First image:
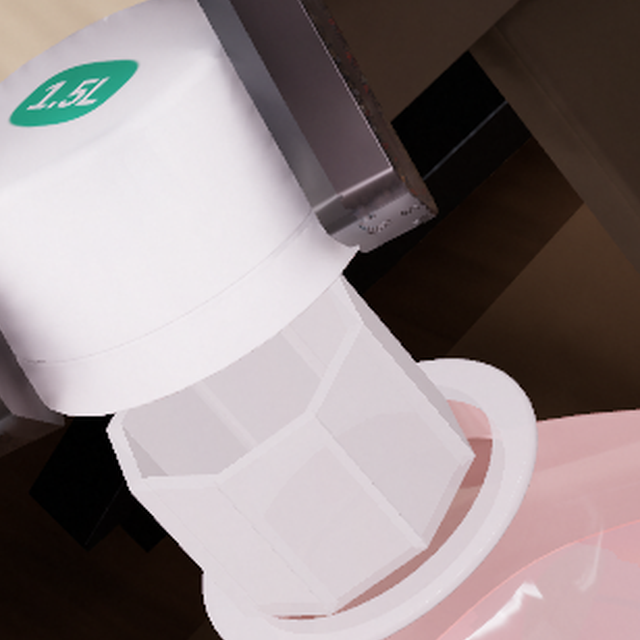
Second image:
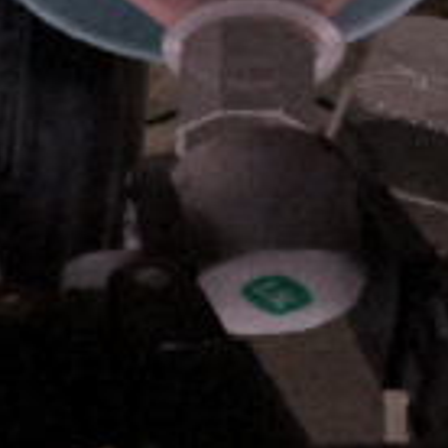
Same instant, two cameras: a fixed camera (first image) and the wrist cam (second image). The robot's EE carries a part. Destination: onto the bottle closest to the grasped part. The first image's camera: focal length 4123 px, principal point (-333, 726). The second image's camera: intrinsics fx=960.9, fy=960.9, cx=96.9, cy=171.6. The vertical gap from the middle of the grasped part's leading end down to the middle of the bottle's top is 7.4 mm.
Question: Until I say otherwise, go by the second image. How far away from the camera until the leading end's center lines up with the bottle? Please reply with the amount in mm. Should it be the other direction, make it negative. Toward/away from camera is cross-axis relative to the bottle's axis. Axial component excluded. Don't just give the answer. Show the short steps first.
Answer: The second image: leading end at (258, 181), bottle at (244, 144)
The first image: leading end at (203, 301), bottle at (232, 378)
Let g be the gap along the axis, d the offset away from the second image's camera, and s the offset to the right in the second image
s ≈ 2.4 mm
In the second image it looks 6.3 mm out along the axis: 0.89 g + 0.46 d = 6.3
In the first image it looks 6.4 mm out along the axis: 0.84 g - 0.54 d - 0.04 s = 6.4
Solving: g = 7.4 mm, d = -0.6 mm
=> 0.6

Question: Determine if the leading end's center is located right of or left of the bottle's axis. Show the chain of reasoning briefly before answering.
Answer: Leading end at (258, 181), bottle at (244, 144)
Gap along the axis ≈ 7.4 mm
Pushed straight on, it lands at (258, 143)
Its miss has a component of 13.7 px right
Scale that way ≈ 5.78 px/mm
Offset = 13.7 / 5.78 = 2.4 mm
=> right

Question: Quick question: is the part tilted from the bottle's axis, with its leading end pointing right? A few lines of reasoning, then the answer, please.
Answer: Leading end at (258, 181)
20 mm back along its center line: (275, 283)
If it were straight, that would be at (258, 292)
The difference has a component of 16.3 px right
At about 6.31 px/mm, that's 16.3 / 6.31 = 2.6 mm
Its rear end leans asin(2.6 / 20) = 7° that way, so its leading end points left
=> no

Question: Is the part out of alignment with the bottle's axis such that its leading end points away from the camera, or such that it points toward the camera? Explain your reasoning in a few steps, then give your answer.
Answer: If it were straight, the part would be seen about 65° from end-on
It's seen about 56° from end-on
Its rear end leans 65 - 56 = 9° toward the camera, so its leading end points away from the camera
=> away

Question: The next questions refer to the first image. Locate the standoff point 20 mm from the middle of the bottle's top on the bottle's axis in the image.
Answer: (96, 223)

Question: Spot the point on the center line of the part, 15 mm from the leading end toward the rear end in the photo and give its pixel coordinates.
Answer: (113, 158)

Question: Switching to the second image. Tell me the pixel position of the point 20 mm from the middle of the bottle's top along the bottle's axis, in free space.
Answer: (244, 251)

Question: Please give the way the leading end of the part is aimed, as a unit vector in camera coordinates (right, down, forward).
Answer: [-0.03, -0.81, 0.59]

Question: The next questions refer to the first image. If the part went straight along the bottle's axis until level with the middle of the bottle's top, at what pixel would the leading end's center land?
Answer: (252, 357)

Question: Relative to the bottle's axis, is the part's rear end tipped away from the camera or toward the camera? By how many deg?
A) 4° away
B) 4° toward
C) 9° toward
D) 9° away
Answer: D

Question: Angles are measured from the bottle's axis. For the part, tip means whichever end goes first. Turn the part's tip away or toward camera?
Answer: away
